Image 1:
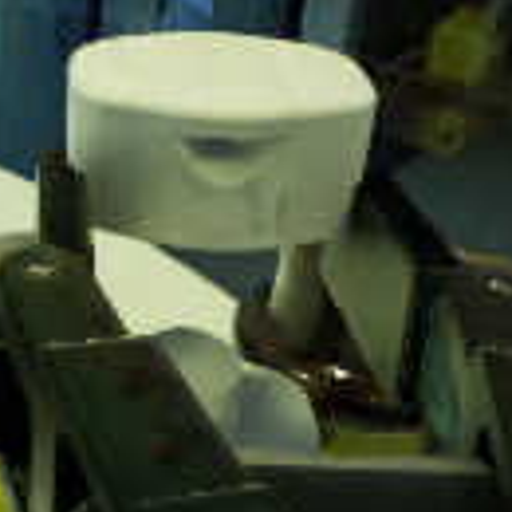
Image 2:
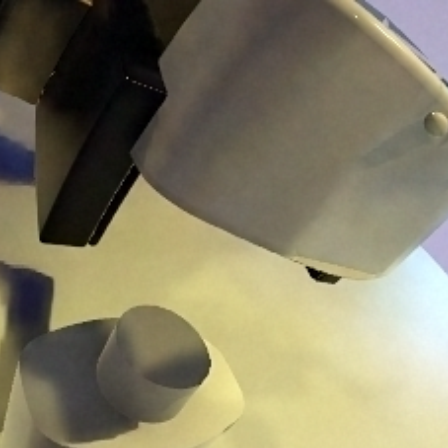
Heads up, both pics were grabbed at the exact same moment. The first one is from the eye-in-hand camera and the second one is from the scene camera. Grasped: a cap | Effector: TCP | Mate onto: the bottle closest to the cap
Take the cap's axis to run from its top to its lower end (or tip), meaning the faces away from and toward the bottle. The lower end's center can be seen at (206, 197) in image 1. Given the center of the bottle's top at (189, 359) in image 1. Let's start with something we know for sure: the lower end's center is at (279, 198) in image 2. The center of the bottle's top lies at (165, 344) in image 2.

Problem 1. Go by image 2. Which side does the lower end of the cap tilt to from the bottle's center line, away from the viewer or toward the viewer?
toward
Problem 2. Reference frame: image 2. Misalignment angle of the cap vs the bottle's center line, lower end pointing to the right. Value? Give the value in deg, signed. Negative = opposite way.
1
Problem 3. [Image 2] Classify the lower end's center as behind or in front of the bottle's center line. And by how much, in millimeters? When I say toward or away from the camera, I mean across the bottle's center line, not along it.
0.4 mm in front
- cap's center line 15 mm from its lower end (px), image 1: (214, 115)
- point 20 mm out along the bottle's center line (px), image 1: (199, 261)
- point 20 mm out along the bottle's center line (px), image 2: (227, 258)
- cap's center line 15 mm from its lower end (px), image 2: (354, 111)
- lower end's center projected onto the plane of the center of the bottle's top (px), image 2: (166, 347)
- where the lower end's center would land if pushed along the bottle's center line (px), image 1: (189, 357)
